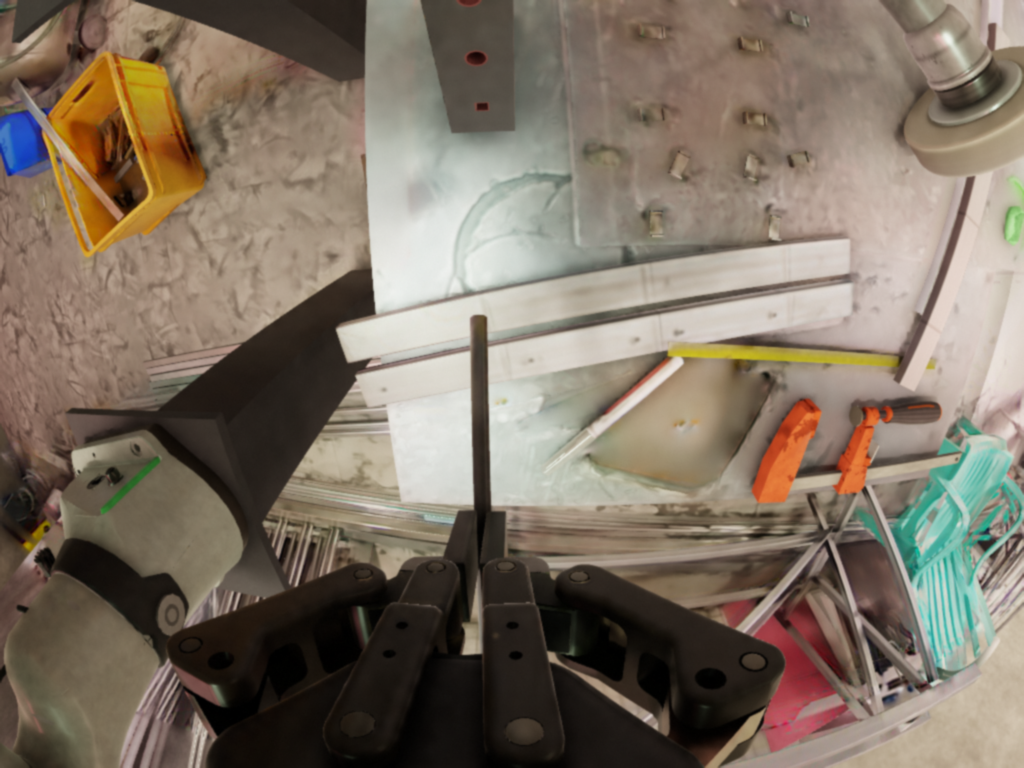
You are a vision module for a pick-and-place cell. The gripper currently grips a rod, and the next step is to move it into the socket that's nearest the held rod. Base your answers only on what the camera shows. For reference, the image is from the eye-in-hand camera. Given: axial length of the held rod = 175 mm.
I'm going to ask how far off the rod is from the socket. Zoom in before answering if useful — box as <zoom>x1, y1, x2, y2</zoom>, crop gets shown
<zoom>90, 0, 650, 560</zoom>
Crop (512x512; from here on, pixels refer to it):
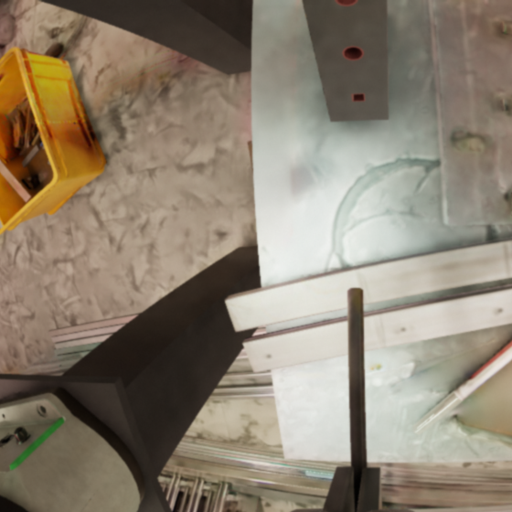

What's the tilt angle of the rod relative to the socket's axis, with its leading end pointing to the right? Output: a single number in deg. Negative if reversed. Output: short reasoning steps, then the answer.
Leading end at (355, 288)
50 mm back along its center line: (357, 421)
If it were straight, that would be at (356, 421)
The difference has a component of 1.7 px to the right
At about 2.67 px/mm, that's 1.7 / 2.67 = 0.6 mm
Its tail end leans asin(0.6 / 50) = 1° that way, so its leading end points to the left
Answer: -1

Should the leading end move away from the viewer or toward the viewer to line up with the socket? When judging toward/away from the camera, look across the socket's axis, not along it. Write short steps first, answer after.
Leading end at (355, 288), socket at (353, 53)
Gap along the axis ≈ 112.2 mm
Pushed straight in, it lands at (358, 64)
Its miss has a component of 10.5 px away from the viewer
Scale that way ≈ 1.38 px/mm
Offset = 10.5 / 1.38 = 7.6 mm
Answer: Toward

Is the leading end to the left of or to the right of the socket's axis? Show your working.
Leading end at (355, 288), socket at (353, 53)
Gap along the axis ≈ 112.2 mm
Pushed straight in, it lands at (358, 64)
Its miss has a component of 6.2 px to the right
Scale that way ≈ 2.15 px/mm
Offset = 6.2 / 2.15 = 2.9 mm
Answer: Right
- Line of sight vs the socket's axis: 45°
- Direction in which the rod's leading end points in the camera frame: [-0.02, -1.00, 0.05]
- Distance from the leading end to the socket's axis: 8.2 mm
